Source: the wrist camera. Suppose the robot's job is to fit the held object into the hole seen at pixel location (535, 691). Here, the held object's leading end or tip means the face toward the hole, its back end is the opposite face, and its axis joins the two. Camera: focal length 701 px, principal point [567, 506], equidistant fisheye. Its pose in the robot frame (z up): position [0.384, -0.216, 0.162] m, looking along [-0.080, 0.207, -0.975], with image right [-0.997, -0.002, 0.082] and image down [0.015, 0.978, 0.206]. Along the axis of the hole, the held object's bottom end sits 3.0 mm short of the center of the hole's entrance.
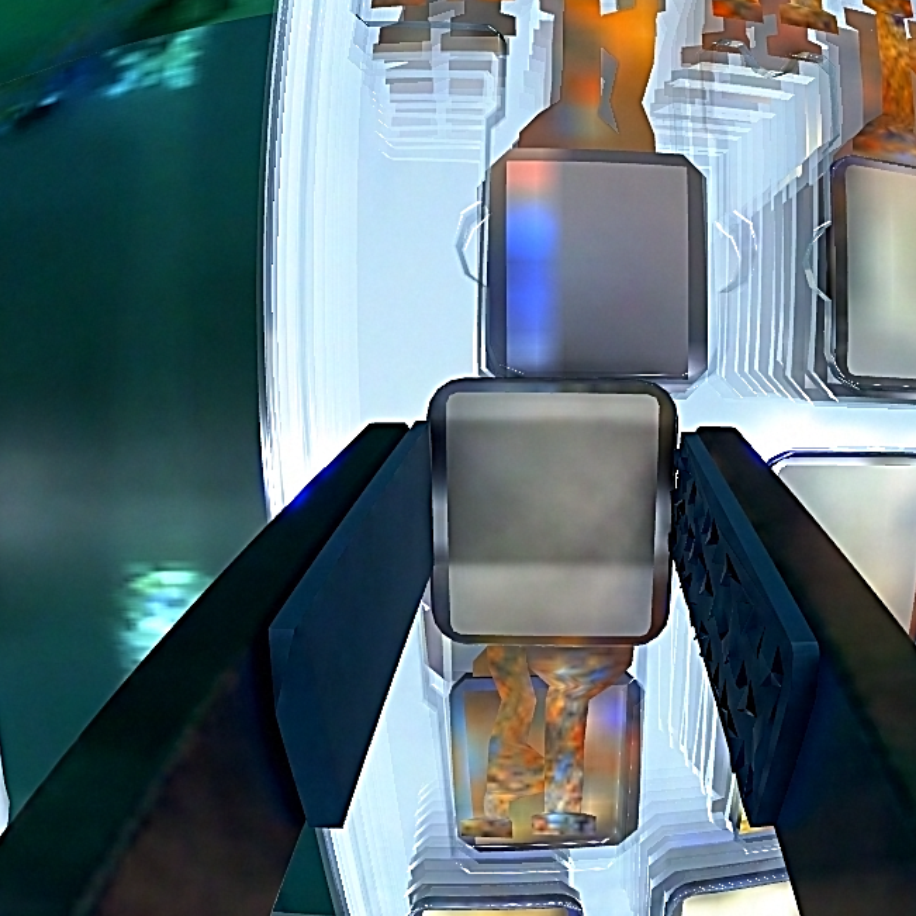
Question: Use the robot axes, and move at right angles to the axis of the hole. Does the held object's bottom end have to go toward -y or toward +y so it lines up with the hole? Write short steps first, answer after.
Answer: Move to the right ≈ -6.0 mm, along [-0.99, -0.12, 0.00]
Move away from the viewer ≈ 28.7 mm, along [-0.12, 0.99, 0.00]
y: -6.0 × -0.12 + 28.7 × 0.99 = 29.1 mm
=> +y
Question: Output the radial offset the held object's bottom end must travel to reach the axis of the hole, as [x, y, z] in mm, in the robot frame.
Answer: [2.4, 29.2, 0.0]
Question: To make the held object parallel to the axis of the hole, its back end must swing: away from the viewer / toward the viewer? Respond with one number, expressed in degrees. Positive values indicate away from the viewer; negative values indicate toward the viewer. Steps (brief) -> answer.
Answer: If it were straight, the held object would be seen about 13° from end-on
It's seen about 11° from end-on
Its back end leans 13 - 11 = 2° toward the viewer, so its leading end points away from the viewer
=> +2
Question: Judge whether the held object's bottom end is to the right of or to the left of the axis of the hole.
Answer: right
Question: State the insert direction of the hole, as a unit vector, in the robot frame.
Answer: [0.00, 0.00, -1.00]
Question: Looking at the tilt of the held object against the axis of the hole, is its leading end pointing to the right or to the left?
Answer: right
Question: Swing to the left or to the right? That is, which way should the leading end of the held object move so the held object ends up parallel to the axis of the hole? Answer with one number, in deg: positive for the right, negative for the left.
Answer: -4
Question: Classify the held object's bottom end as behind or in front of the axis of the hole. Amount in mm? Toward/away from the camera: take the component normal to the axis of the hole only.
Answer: in front, 28.7 mm
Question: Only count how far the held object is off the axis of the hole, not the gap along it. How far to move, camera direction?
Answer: 28.7 mm away from the camera.
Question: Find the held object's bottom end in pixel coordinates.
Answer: [551, 514]
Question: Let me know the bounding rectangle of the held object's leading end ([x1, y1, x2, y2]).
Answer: [428, 377, 677, 641]
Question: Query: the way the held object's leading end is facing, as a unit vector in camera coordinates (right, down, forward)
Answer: [-0.01, -0.18, 0.98]
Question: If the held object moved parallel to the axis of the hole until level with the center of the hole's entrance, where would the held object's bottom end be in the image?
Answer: [550, 510]
